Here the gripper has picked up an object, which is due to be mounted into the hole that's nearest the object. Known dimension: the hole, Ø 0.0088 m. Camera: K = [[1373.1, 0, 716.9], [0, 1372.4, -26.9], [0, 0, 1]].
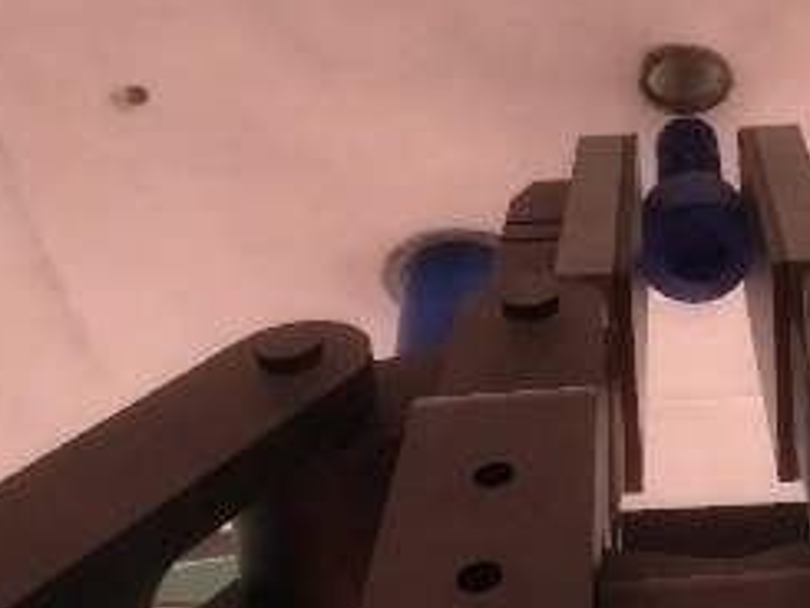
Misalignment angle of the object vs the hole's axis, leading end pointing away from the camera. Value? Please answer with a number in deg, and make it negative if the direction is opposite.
21

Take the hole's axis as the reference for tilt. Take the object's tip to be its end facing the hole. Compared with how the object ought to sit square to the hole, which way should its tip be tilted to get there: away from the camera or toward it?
Toward it

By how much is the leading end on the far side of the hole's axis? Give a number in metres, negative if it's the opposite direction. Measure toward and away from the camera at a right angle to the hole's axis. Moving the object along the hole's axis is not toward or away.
0.0088

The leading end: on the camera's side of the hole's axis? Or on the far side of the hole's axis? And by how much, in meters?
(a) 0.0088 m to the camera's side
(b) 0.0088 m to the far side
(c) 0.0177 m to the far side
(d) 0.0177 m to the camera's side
b

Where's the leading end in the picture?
[686, 144]

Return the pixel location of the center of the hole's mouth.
[683, 80]

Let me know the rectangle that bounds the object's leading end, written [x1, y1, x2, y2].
[655, 115, 718, 173]

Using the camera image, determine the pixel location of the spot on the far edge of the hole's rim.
[685, 105]

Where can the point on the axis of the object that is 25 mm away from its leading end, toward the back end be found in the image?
[694, 241]

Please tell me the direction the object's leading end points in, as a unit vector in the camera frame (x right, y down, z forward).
[-0.05, -0.31, 0.95]

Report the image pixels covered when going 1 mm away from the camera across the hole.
5.7

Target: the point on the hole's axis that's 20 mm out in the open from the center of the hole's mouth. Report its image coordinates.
[690, 201]

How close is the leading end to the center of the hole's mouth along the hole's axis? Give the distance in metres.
0.0028 m

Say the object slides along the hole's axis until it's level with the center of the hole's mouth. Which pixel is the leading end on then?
[686, 128]
